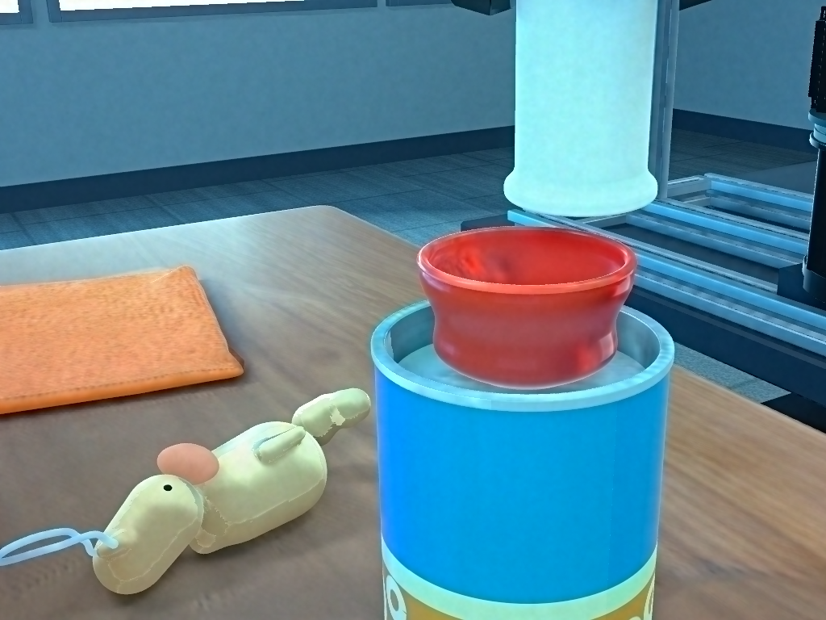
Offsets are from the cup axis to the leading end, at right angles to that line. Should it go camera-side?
No.

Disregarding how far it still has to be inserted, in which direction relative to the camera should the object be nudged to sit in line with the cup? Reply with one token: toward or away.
away

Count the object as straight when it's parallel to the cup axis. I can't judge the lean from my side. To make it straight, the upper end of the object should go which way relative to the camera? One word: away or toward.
away

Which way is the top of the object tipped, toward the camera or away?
toward

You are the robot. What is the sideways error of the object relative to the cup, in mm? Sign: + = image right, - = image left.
+10.6 mm

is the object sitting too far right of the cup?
yes

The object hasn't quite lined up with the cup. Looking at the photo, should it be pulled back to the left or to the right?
It should be pulled back to the left.
